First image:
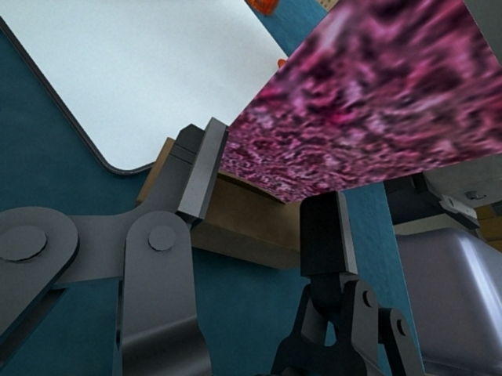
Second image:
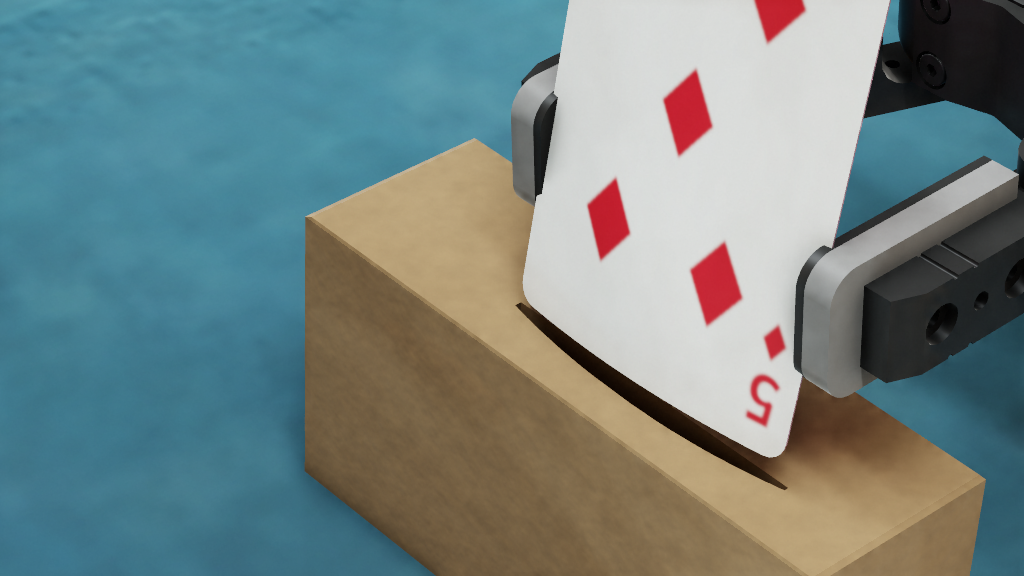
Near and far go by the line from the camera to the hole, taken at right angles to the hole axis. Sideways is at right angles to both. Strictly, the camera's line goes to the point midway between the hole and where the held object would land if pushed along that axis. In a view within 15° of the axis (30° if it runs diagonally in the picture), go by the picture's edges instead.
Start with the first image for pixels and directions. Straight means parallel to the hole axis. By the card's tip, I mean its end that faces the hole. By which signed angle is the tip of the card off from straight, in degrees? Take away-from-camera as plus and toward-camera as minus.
+8°

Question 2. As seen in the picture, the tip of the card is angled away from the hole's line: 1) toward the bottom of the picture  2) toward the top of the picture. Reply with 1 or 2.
2

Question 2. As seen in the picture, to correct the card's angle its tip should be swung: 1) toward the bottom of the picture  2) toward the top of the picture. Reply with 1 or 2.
1
